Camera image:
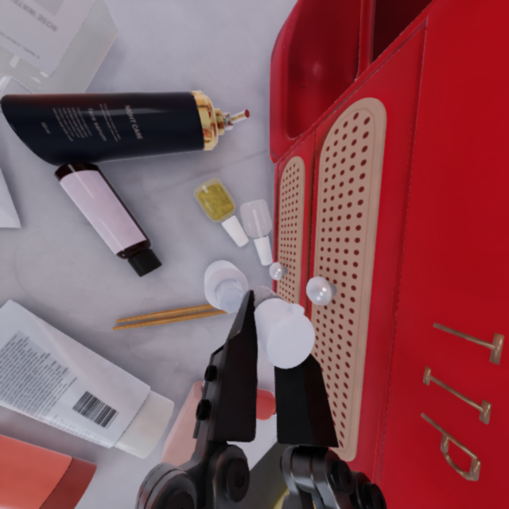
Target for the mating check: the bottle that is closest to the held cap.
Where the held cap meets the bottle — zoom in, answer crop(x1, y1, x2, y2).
crop(170, 250, 290, 370)
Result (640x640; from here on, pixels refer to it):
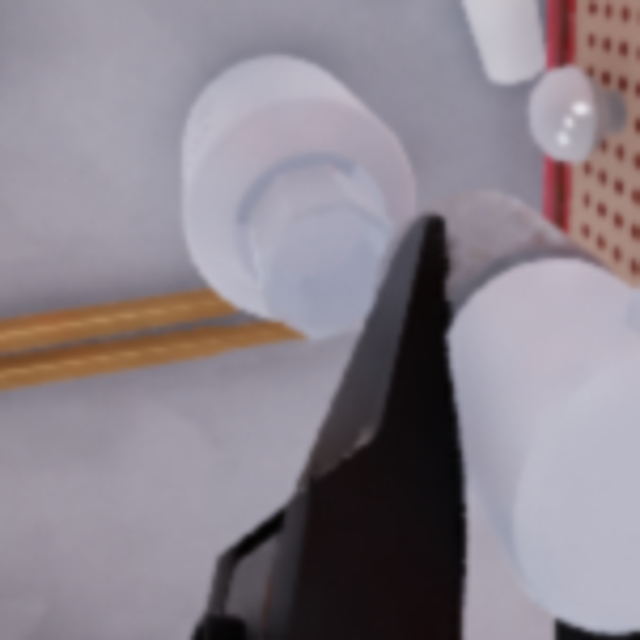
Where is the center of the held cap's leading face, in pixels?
(467, 283)
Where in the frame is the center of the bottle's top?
(331, 269)
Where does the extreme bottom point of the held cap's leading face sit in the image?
(467, 377)
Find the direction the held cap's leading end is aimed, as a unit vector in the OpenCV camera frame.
[-0.30, -0.08, 0.95]
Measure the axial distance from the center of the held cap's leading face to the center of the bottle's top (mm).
13.2
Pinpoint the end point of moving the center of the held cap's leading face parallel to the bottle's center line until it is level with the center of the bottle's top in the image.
(437, 247)
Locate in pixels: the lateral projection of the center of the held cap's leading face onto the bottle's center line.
(350, 310)
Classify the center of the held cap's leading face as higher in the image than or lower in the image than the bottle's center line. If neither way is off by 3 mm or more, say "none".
none
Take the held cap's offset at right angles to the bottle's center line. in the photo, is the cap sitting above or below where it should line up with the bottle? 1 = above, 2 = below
1
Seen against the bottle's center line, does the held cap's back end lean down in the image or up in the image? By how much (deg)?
1.2° up
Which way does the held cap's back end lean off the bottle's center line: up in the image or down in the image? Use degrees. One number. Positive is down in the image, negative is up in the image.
-1.2
